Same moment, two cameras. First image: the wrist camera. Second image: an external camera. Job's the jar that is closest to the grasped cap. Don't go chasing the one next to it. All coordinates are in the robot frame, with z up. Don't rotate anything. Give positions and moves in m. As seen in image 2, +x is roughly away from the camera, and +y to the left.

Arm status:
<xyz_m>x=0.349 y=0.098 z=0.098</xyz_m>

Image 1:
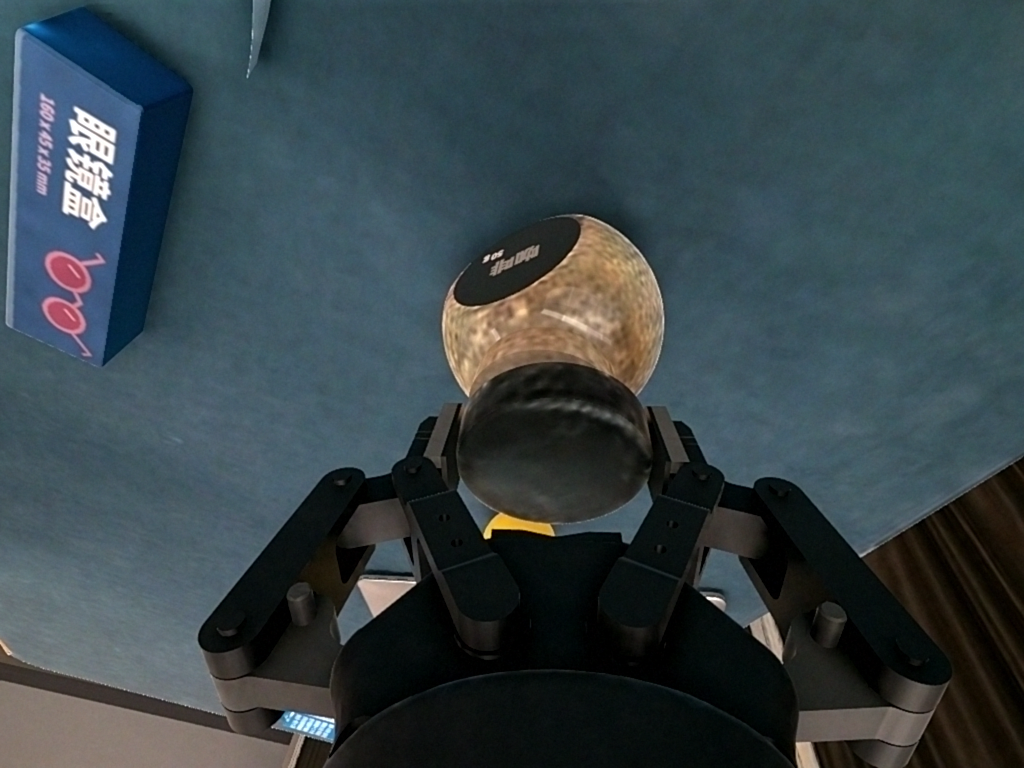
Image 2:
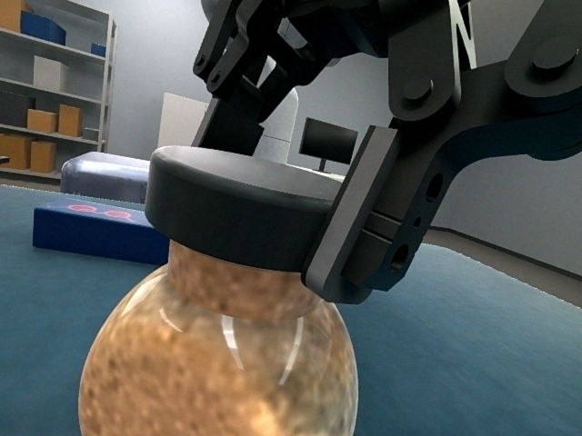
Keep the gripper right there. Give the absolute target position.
x=0.349 y=0.098 z=0.098
